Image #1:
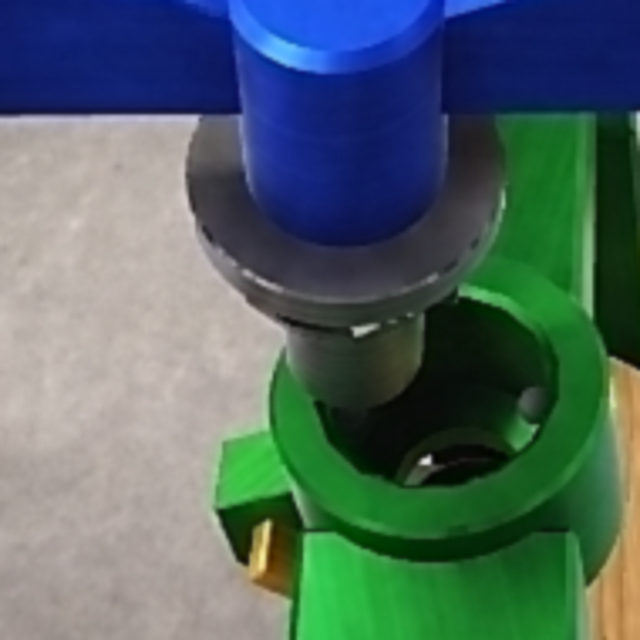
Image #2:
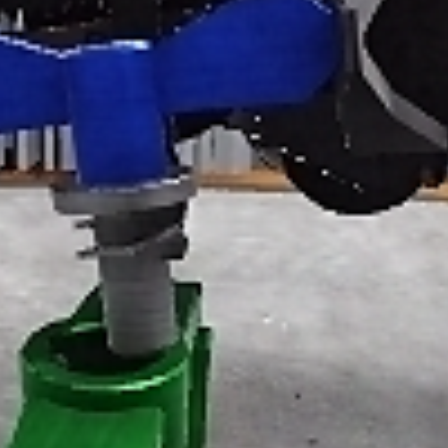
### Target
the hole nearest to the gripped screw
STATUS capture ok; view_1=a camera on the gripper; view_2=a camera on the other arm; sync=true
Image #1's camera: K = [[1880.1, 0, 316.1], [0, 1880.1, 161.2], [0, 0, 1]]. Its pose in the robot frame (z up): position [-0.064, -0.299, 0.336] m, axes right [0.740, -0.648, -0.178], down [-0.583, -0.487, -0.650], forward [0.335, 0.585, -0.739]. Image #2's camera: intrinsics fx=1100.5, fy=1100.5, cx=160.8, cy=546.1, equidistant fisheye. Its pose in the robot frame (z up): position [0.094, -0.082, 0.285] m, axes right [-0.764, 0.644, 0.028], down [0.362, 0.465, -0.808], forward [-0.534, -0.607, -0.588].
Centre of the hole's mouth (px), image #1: (435, 382)
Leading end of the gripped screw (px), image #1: (354, 355)
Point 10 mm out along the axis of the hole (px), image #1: (419, 314)
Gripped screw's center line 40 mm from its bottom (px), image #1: (342, 85)
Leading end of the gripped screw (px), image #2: (144, 349)
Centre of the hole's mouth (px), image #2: (105, 348)
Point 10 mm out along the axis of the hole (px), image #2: (105, 295)
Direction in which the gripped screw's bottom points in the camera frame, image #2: [0.11, 0.87, 0.48]
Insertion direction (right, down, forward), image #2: [-0.03, 0.81, 0.59]
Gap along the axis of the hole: 1.3 mm
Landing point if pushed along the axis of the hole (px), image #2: (144, 356)
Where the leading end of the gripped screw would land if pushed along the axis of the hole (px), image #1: (356, 363)
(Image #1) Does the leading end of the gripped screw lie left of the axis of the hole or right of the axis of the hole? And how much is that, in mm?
Left, 6.3 mm
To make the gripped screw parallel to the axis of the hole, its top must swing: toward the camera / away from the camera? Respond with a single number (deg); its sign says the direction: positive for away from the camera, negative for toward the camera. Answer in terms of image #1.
8.6
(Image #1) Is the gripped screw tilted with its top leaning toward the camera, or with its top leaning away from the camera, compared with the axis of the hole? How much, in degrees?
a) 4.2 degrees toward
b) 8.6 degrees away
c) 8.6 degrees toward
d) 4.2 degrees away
c
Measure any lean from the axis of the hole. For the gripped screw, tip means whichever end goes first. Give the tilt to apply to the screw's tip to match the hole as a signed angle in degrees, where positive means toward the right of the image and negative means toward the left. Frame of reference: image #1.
+6.5°
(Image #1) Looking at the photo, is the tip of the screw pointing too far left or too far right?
It's pointing too far left.
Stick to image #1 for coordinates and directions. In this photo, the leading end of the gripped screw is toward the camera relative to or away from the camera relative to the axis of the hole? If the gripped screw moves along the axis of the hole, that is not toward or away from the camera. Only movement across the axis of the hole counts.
Away
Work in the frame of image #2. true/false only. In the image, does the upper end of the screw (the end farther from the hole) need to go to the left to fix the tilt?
false
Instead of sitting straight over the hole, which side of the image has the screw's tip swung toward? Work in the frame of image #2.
Right
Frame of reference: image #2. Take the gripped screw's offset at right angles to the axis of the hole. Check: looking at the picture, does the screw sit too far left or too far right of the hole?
Too far right
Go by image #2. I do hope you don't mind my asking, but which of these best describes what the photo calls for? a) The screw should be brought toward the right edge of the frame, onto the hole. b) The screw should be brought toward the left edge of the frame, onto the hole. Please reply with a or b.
b
